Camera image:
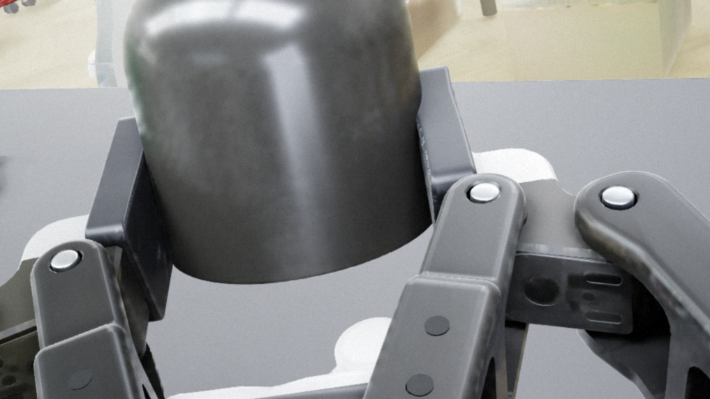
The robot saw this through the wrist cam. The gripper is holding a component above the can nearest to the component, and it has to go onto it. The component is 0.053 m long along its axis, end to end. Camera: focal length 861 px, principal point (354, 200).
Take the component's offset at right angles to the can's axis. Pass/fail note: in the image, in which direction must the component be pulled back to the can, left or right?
Right
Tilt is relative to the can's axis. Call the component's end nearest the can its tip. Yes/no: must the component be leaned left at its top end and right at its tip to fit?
yes
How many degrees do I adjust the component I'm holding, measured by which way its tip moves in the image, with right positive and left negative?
7.6°
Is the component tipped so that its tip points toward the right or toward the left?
Its tip points toward the left.
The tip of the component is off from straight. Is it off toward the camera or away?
toward
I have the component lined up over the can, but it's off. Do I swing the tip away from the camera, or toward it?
Away from the camera.
